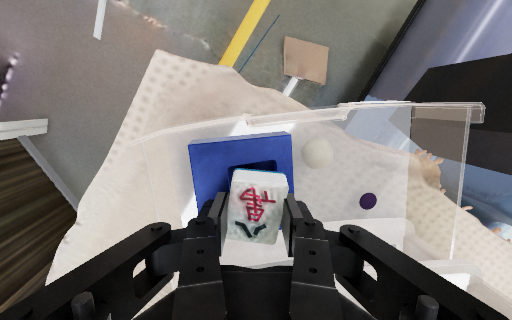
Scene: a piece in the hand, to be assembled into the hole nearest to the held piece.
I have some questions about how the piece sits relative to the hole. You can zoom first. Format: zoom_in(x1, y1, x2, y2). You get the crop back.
zoom_in(200, 160, 310, 270)
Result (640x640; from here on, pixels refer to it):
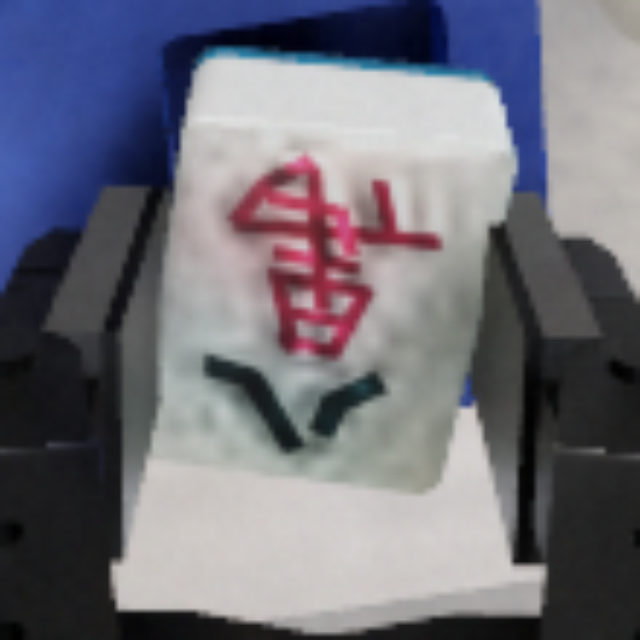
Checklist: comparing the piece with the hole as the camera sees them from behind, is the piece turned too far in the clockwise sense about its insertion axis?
Yes
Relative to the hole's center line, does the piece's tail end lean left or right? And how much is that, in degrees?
8° left
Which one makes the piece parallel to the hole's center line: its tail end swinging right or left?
right
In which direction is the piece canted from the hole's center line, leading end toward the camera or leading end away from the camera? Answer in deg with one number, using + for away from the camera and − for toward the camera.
-7
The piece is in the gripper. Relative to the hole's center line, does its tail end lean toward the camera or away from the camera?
away
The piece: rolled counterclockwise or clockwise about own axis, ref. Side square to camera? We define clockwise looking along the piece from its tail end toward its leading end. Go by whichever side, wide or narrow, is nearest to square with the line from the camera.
clockwise
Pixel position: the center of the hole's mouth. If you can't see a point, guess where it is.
(316, 190)
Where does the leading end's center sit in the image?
(320, 220)
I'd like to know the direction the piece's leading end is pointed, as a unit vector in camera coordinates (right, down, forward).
[0.00, -0.37, 0.93]
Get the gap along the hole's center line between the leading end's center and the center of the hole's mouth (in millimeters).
9.0
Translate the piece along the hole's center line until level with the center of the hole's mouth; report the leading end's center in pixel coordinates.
(313, 193)
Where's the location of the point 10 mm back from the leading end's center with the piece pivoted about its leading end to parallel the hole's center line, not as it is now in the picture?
(329, 255)
